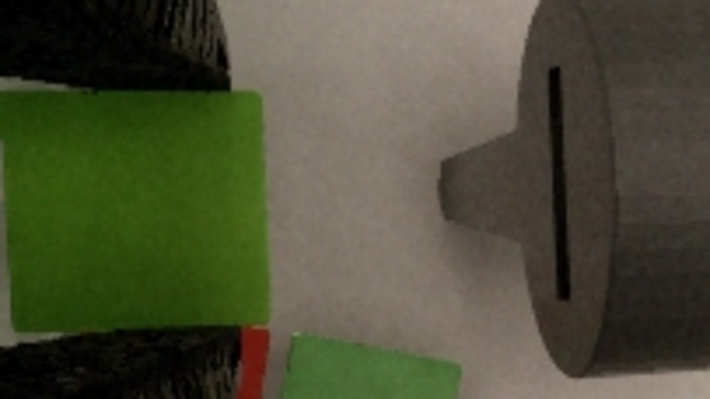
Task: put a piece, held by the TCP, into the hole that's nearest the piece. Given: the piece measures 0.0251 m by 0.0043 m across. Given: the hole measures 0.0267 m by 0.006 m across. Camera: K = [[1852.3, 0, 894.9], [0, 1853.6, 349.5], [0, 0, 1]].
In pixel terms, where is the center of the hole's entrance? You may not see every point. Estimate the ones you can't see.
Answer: (558, 185)
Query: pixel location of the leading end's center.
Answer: (266, 208)
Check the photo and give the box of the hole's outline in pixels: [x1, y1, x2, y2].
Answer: [547, 66, 570, 301]
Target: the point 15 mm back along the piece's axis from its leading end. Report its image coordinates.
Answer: (116, 210)
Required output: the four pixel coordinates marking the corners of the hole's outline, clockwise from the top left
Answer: (547, 69), (560, 66), (570, 301), (557, 299)
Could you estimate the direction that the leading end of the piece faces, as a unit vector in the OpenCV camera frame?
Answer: [0.95, -0.04, 0.29]
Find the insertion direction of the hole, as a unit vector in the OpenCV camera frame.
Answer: [0.91, -0.06, 0.41]
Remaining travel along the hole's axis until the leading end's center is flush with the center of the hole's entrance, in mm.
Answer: 32.4 mm
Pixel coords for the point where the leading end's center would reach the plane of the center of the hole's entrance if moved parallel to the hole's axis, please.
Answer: (562, 200)
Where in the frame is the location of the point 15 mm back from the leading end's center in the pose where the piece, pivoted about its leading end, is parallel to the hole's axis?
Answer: (115, 213)
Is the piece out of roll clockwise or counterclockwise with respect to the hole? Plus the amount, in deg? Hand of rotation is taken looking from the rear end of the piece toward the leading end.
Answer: 1 degree clockwise
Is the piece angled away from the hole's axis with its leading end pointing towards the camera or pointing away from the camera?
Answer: towards
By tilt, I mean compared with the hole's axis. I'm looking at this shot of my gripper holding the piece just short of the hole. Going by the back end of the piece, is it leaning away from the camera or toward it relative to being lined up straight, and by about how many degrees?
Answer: Away from the camera, 7°
